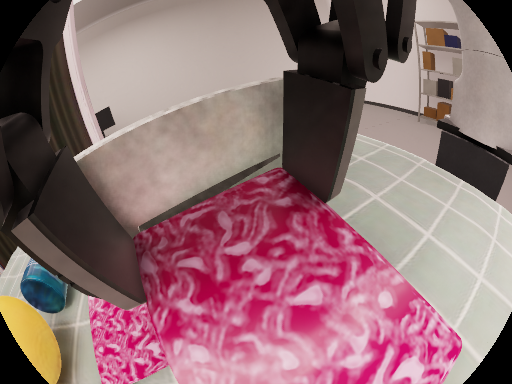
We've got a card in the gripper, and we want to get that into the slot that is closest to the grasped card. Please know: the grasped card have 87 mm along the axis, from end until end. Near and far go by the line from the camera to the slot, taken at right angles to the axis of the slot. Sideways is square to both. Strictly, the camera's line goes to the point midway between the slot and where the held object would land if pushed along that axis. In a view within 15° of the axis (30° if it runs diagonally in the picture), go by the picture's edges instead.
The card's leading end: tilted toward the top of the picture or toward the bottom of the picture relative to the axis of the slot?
up
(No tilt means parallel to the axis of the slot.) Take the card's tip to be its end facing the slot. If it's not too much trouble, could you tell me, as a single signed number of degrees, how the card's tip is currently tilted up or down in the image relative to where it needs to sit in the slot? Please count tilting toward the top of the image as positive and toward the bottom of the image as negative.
+13°
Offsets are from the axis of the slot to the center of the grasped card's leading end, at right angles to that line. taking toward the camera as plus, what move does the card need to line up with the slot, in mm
-4 mm
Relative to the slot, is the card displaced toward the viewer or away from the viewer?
Toward the viewer
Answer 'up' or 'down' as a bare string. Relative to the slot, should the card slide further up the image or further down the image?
up
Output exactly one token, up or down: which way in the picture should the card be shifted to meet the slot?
up
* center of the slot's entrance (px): x=218, y=190
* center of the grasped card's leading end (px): x=208, y=198
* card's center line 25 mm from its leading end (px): x=247, y=257
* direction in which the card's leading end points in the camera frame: [-0.53, -0.56, 0.64]
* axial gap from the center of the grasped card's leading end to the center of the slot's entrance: 4 mm
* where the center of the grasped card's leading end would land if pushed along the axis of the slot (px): x=203, y=193
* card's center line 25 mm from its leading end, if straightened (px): x=255, y=236
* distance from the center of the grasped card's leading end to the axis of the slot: 6 mm
